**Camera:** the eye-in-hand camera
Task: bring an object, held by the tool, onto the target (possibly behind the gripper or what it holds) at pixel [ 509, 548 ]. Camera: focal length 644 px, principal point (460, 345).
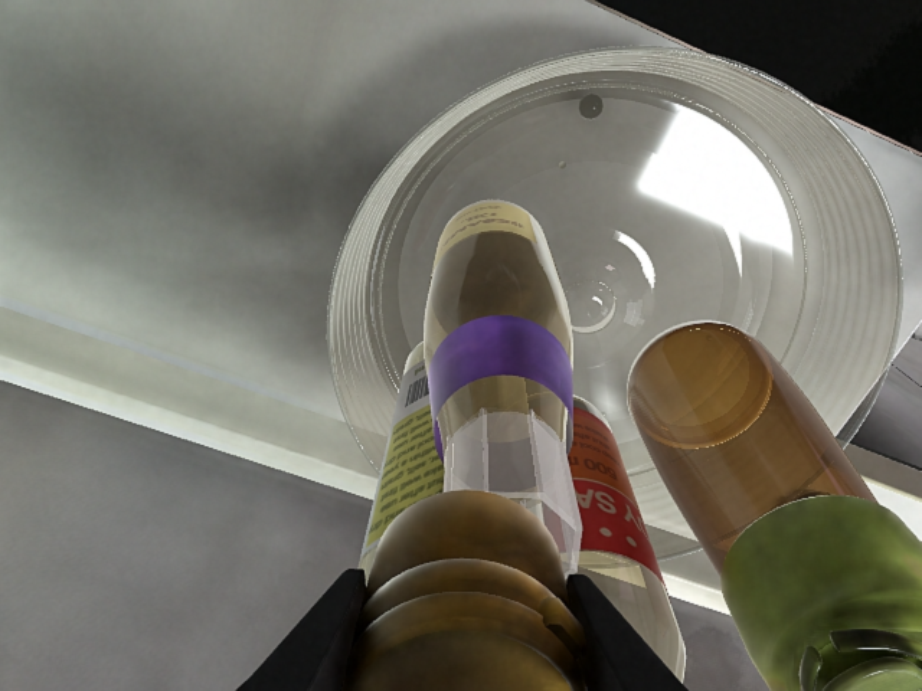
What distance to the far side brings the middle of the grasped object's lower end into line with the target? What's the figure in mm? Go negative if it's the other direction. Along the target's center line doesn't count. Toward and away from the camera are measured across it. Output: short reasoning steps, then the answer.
Leading end at (467, 570), target at (509, 548)
Gap along the axis ≈ 6.7 mm
Pushed straight on, it lands at (468, 544)
Its miss has a component of 3.9 px to the near side
Scale that way ≈ 4.06 px/mm
Offset = 3.9 / 4.06 = 1.0 mm
So: 1.0

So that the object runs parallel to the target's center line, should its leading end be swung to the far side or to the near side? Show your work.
Leading end at (467, 570)
20 mm back along its center line: (464, 653)
If it were straight, that would be at (465, 667)
The difference has a component of 13.1 px to the near side
At about 4.6 px/mm, that's 13.1 / 4.6 = 2.8 mm
Its tail end leans asin(2.8 / 20) = 8° that way, so its leading end points to the far side
So: near side

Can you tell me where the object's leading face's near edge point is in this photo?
(465, 487)

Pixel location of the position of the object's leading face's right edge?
(561, 570)

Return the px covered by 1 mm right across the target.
5.3

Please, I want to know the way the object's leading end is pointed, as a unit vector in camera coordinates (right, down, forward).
[0.03, -0.29, 0.96]
